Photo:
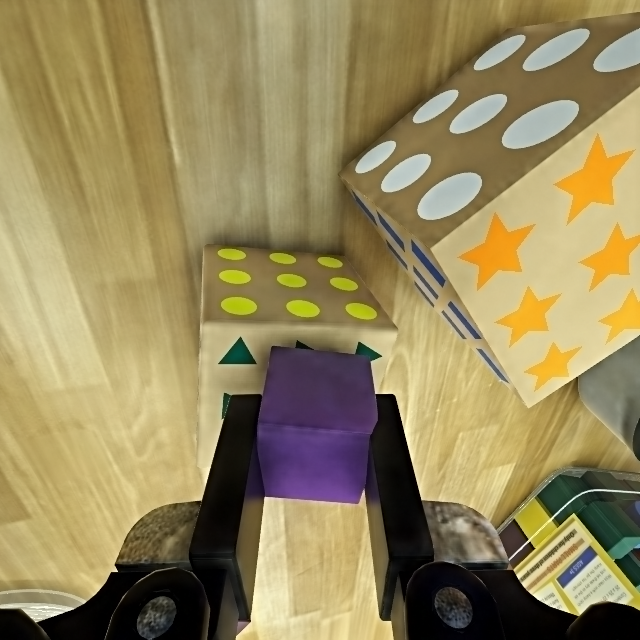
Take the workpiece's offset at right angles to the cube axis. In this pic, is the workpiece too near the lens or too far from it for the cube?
Too near
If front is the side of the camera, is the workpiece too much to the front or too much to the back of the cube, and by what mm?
Too much to the front, 9.4 mm.
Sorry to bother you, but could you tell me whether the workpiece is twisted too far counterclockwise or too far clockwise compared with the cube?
Counterclockwise
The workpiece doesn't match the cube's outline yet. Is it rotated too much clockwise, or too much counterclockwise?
It's rotated too much counterclockwise.
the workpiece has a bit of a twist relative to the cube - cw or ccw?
ccw
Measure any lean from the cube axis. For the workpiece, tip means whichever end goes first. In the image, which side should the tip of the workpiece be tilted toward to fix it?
Left
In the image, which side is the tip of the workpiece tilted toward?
Right
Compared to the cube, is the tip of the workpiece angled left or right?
Right.
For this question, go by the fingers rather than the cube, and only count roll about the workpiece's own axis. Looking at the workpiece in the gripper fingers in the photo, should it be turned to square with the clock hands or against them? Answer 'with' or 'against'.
against
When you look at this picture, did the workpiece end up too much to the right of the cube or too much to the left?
right
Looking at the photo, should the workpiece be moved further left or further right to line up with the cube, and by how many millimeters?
Further left, 7.0 mm
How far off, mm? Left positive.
-7.0 mm
